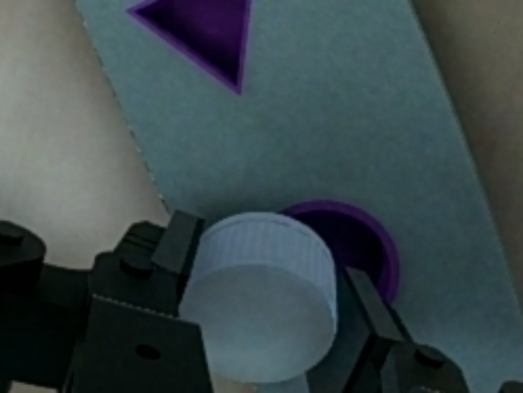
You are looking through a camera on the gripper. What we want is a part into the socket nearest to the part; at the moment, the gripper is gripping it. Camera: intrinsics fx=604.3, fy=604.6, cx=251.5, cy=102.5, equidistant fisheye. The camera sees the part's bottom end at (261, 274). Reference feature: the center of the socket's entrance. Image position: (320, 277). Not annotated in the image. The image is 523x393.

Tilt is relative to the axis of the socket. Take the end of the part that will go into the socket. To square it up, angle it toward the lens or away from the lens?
Away from the lens
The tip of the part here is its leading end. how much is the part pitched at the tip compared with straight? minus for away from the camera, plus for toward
+14°
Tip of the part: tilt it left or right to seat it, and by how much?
Left by 3°
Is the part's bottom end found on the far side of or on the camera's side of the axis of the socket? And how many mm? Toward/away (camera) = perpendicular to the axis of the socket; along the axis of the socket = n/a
camera's side, 6 mm
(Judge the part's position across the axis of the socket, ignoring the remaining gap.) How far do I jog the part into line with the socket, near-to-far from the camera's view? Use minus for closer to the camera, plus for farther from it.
+6 mm
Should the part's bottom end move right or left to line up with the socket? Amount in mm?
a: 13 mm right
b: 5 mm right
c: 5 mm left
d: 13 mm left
a
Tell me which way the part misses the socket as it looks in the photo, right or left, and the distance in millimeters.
Left, 13 millimeters
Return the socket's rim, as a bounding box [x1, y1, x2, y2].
[250, 210, 390, 339]
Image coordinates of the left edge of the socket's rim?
(249, 281)
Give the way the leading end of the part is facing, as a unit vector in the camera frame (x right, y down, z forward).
[0.08, -0.32, 0.94]
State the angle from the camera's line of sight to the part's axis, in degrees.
35°
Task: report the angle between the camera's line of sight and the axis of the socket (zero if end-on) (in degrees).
22°
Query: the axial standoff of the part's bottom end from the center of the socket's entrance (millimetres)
11 mm
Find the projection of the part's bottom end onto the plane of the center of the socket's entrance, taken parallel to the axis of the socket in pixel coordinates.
(262, 258)
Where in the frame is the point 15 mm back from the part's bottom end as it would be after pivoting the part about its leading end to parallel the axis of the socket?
(258, 303)
